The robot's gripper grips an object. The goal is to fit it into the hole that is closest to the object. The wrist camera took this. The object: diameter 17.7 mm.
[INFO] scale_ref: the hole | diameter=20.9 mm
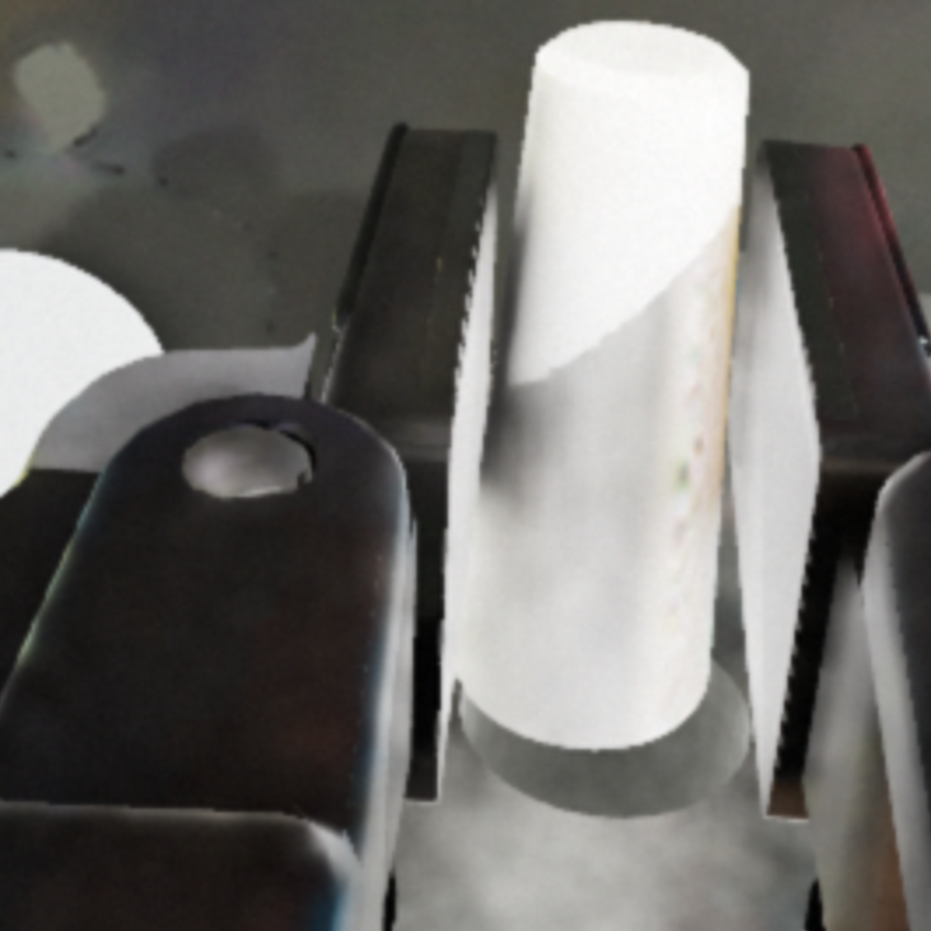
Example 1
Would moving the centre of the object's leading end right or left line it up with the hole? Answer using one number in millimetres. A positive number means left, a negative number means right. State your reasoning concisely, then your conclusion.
Leading end at (579, 663), hole at (605, 709)
Gap along the axis ≈ 5.8 mm
Pushed straight in, it lands at (573, 728)
Its miss has a component of 30.0 px left
Scale that way ≈ 14.05 px/mm
Offset = 30.0 / 14.05 = 2.1 mm
Final answer: -2.1

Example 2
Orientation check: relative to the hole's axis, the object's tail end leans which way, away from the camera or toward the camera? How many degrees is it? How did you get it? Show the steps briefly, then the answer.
If it were straight, the object would be seen about 50° from end-on
It's seen about 51° from end-on
Its tail end leans 51 - 50 = 1° away from the camera, so its leading end points toward the camera
Final answer: Away, 1 deg

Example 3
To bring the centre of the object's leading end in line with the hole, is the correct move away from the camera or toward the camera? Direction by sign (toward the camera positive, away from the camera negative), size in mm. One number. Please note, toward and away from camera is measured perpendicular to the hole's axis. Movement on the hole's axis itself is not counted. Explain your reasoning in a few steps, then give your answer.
Leading end at (579, 663), hole at (605, 709)
Gap along the axis ≈ 5.8 mm
Pushed straight in, it lands at (573, 728)
Its miss has a component of 22.2 px toward the camera
Scale that way ≈ 9.6 px/mm
Offset = 22.2 / 9.6 = 2.3 mm
Final answer: -2.3
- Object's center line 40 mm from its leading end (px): (636, 123)
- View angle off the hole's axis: 49 deg
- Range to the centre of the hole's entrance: 12.2 cm
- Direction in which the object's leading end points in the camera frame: [-0.07, 0.90, 0.42]
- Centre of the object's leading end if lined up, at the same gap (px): (612, 645)
